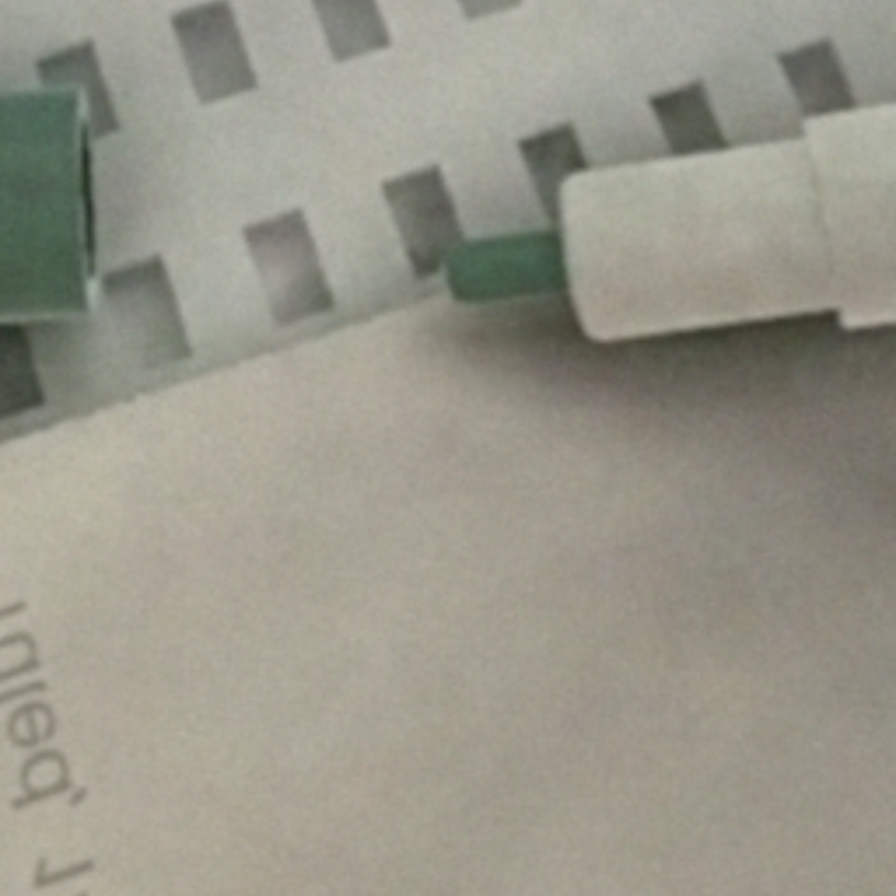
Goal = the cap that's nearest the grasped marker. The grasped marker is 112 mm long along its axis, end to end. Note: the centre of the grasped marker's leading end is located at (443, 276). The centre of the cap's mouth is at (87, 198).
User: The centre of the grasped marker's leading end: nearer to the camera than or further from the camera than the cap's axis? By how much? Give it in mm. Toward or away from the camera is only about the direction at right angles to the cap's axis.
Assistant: Hard to tell from this view: somewhere between 9 mm nearer and 4 mm further. I'd look again from closer, or from another side.
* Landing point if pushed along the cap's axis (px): (91, 301)
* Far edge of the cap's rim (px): (92, 199)
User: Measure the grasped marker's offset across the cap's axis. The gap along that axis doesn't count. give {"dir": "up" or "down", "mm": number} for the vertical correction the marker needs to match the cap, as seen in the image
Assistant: {"dir": "up", "mm": 6}
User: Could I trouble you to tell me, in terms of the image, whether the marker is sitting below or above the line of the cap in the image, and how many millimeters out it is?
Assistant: Below, 6 mm
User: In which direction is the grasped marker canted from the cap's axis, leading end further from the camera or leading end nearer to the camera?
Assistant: Further
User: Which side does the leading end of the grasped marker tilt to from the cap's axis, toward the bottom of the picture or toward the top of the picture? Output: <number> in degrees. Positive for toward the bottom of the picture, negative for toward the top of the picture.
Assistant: 4
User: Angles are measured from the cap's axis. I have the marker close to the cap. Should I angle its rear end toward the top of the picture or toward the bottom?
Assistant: Bottom
